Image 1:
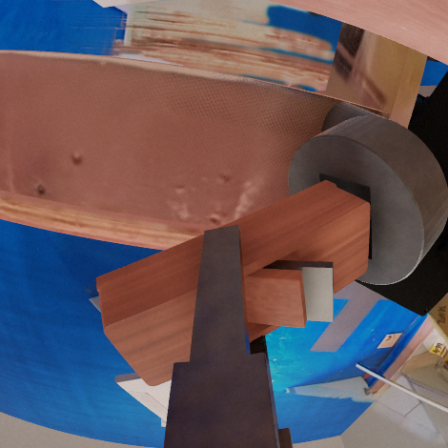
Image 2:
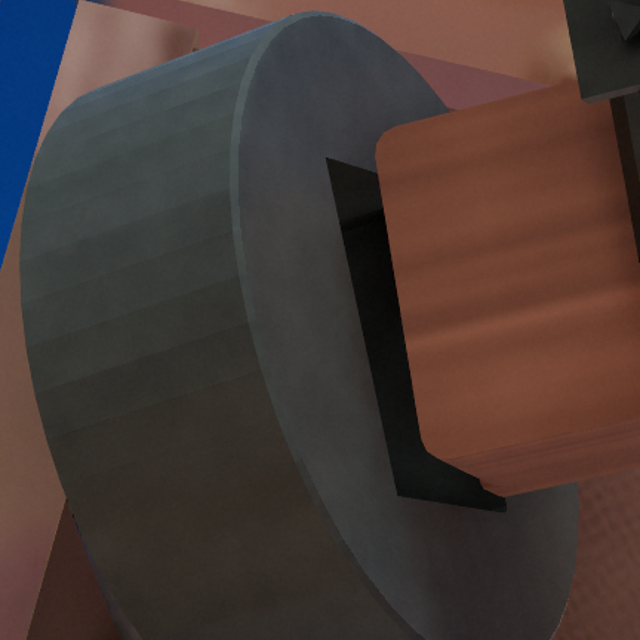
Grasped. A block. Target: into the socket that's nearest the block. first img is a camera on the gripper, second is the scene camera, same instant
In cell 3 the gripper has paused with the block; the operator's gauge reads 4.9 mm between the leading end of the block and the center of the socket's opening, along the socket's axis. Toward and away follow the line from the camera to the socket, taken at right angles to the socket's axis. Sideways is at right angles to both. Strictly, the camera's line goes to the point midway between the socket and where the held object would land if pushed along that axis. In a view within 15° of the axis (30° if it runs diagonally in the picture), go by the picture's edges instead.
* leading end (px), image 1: (347, 225)
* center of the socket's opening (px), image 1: (346, 217)
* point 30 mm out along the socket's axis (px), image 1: (303, 251)
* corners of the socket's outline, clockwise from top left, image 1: (318, 172), (369, 186), (371, 260), (327, 240)
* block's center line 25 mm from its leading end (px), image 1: (305, 250)
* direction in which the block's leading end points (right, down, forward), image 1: [0.87, -0.34, 0.36]
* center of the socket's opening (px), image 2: (418, 337)
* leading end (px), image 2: (436, 319)
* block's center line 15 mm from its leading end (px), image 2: (556, 290)
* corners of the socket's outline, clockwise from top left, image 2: (325, 156), (437, 192), (508, 513), (397, 495)
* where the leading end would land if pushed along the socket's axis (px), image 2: (400, 330)
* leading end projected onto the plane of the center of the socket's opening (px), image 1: (353, 220)
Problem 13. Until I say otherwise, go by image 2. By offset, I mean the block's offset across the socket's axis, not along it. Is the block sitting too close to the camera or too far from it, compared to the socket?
Too close
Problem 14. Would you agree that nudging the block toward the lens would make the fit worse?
Yes
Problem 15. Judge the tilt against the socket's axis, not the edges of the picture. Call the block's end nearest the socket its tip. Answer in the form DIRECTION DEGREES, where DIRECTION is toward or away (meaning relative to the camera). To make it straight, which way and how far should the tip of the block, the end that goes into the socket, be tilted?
away 8
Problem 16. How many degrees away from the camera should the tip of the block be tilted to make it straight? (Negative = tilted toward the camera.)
8°
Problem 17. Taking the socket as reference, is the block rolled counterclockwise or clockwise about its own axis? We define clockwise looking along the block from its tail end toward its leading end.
clockwise
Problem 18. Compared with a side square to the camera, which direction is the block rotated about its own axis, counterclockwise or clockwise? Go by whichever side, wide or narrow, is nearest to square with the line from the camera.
clockwise
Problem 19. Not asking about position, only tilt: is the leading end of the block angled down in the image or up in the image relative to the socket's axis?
up
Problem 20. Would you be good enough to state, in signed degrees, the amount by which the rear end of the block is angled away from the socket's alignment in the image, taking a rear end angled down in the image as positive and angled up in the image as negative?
+4°
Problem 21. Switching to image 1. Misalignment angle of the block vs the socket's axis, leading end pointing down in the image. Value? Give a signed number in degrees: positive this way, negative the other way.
+8
